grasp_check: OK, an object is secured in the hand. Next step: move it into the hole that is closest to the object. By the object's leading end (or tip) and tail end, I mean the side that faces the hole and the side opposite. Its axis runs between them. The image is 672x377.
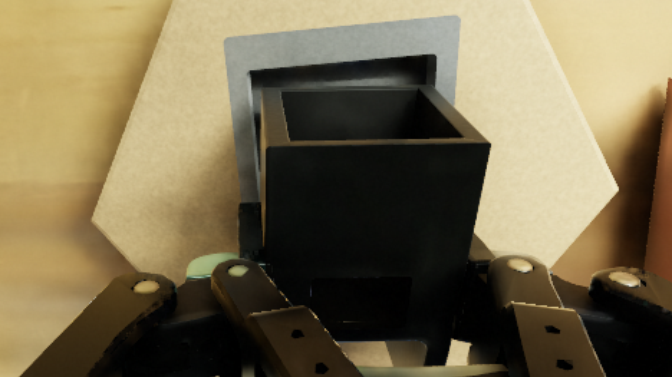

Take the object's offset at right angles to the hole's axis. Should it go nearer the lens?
Yes
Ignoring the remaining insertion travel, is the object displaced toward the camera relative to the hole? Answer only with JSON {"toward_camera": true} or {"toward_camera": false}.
{"toward_camera": false}
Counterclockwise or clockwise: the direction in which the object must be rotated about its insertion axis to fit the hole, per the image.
counterclockwise
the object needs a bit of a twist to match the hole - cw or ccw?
ccw
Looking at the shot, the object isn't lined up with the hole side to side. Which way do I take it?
Right
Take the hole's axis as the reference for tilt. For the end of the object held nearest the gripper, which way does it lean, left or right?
right
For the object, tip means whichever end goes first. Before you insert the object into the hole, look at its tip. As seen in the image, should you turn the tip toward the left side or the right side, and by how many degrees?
The right side, 4 degrees
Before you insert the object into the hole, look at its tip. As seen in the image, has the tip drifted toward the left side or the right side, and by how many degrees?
The left side, 4 degrees
